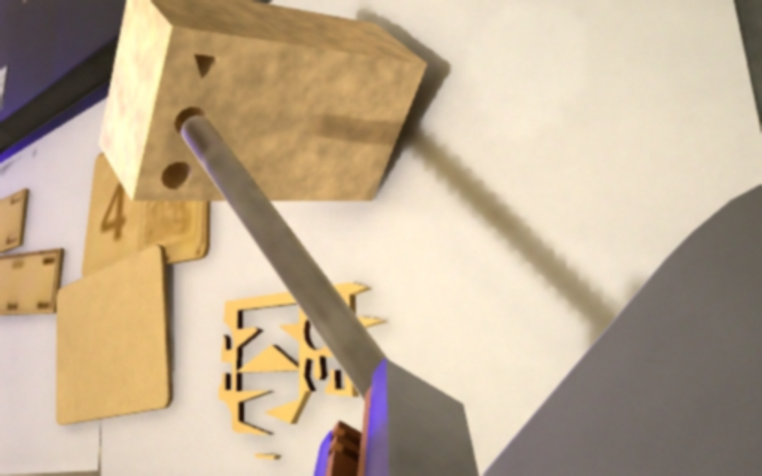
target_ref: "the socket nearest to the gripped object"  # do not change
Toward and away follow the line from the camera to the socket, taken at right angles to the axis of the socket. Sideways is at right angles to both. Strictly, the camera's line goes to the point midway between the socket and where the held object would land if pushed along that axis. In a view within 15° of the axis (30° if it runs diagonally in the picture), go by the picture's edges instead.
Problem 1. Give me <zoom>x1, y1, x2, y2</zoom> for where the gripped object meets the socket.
<zoom>140, 40, 290, 190</zoom>
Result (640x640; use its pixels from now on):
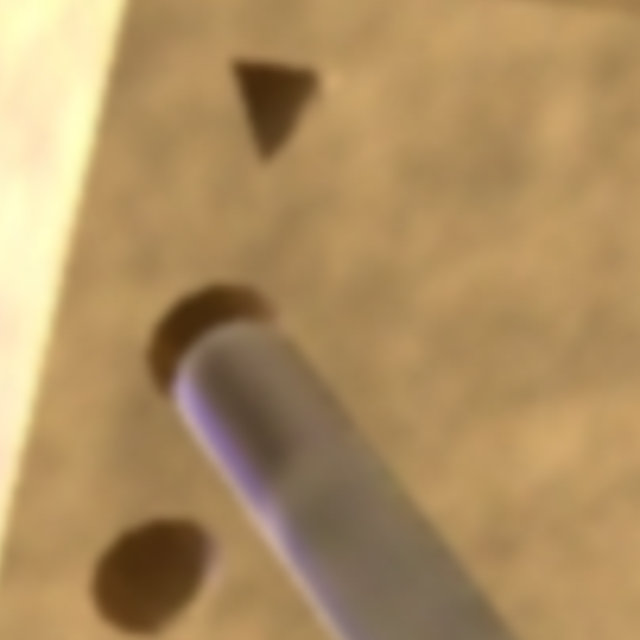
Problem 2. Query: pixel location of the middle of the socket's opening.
[217, 348]
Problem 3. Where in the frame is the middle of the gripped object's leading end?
[239, 378]
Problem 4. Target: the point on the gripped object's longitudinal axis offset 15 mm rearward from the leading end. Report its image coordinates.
[335, 512]
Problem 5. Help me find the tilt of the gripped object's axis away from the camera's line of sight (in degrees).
37
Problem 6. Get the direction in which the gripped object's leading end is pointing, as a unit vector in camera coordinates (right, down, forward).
[-0.51, -0.60, 0.62]
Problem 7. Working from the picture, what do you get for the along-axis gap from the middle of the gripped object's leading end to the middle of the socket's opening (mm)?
12
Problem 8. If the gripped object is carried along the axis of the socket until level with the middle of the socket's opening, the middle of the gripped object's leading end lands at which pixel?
[168, 283]
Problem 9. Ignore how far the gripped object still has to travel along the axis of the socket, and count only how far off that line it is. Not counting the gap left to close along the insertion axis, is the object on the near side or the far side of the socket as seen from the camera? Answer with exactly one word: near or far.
near
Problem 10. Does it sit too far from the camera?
No.
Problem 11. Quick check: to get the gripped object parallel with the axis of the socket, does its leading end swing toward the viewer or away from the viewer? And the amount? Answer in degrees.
1° away
